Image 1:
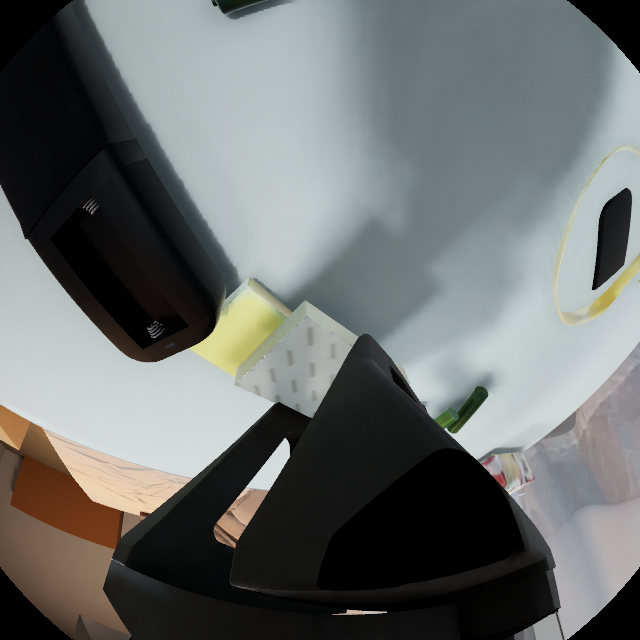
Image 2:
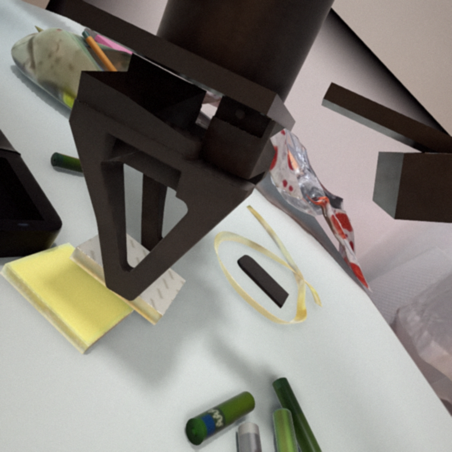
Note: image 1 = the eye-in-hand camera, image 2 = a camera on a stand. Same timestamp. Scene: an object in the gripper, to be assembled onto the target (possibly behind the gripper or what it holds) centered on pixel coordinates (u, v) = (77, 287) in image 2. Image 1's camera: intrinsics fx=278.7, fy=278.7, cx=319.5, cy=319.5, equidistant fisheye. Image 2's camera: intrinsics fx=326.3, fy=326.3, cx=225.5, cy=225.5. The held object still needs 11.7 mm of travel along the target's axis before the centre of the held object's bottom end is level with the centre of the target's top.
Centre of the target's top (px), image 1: (264, 355)
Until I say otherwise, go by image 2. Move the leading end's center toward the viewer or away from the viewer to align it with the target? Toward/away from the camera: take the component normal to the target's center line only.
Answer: Toward
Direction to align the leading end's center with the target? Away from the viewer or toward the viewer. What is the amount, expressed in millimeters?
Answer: 14.1 mm toward
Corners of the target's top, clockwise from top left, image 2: (5, 264), (69, 242), (135, 306), (88, 344)
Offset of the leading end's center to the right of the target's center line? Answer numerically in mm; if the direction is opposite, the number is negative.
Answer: 16.4
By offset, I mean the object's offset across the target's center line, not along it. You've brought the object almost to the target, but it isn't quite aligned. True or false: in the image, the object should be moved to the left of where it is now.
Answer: True
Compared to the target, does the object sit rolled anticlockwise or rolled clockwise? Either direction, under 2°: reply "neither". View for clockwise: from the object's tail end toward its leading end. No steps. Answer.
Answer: Anticlockwise
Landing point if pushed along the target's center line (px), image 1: (320, 346)
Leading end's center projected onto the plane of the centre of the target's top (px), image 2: (117, 290)
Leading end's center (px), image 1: (324, 370)
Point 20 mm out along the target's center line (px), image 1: (264, 397)
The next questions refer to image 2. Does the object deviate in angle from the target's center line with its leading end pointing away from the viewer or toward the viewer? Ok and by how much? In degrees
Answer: 1° away
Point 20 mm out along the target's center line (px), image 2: (98, 258)
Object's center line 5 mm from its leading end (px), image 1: (326, 381)
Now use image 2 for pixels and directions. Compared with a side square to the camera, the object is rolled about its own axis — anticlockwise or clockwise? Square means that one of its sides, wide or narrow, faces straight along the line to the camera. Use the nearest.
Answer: Clockwise
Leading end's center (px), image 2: (129, 275)
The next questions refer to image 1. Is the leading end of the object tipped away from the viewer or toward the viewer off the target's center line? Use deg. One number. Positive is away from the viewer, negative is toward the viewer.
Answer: 0
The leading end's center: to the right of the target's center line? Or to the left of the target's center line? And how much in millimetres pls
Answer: 21.5 mm right
